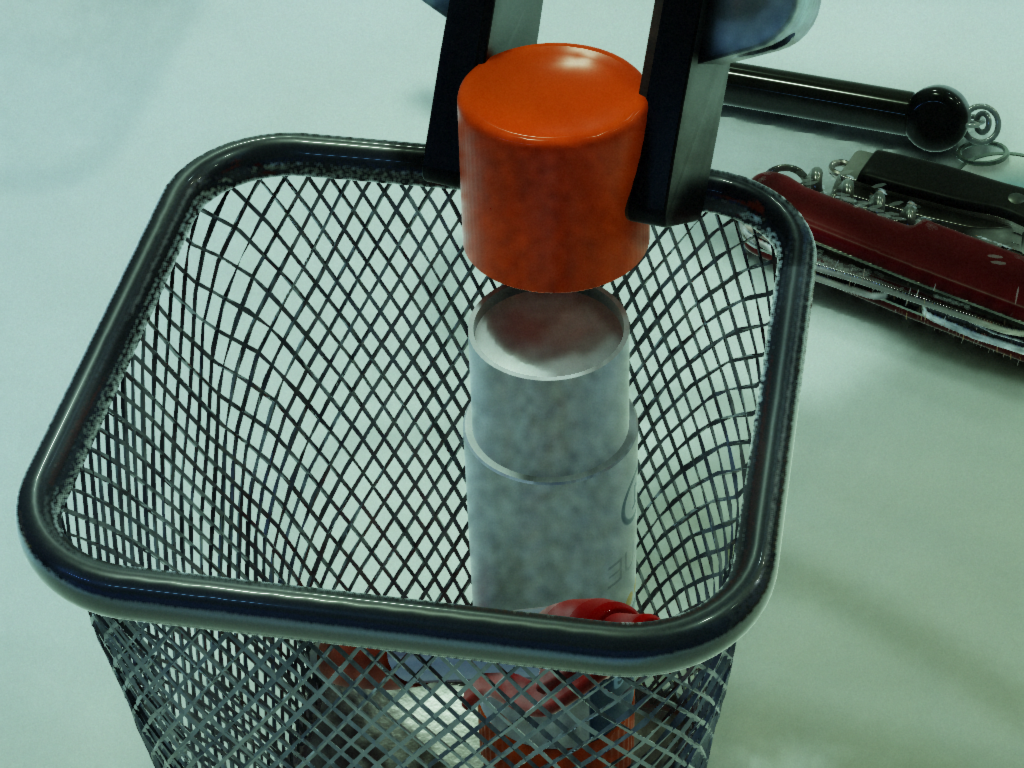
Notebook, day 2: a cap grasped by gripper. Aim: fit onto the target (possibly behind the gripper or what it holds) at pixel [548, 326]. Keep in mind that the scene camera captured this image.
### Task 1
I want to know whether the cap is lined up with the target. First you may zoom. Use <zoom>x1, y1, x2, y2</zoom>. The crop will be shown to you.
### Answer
<zoom>260, 0, 790, 530</zoom>
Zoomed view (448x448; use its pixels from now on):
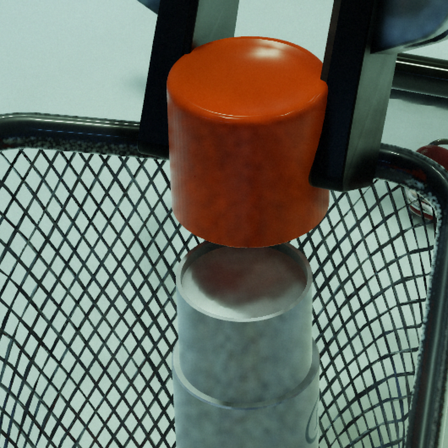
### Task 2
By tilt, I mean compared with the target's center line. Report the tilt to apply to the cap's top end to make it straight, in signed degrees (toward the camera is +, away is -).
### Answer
+3°
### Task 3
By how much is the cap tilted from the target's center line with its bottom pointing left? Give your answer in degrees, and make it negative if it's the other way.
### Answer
0
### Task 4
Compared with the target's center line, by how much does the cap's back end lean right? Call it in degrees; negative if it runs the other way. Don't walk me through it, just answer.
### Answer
0
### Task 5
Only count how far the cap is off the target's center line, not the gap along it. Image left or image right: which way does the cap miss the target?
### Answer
Image right
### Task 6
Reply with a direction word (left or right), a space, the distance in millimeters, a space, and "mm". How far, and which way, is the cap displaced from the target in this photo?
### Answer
right 1 mm
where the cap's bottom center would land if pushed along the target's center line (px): (250, 246)
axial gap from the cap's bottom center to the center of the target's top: 10 mm
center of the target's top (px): (243, 275)
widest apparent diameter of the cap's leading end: 158 px
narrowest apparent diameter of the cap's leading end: 92 px
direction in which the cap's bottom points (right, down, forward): [0.03, 0.77, 0.63]
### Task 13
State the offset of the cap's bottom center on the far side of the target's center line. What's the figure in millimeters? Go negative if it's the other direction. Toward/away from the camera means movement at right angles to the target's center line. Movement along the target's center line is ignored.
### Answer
8
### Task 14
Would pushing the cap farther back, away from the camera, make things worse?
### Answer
Yes
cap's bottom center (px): (250, 201)
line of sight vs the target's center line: 50°
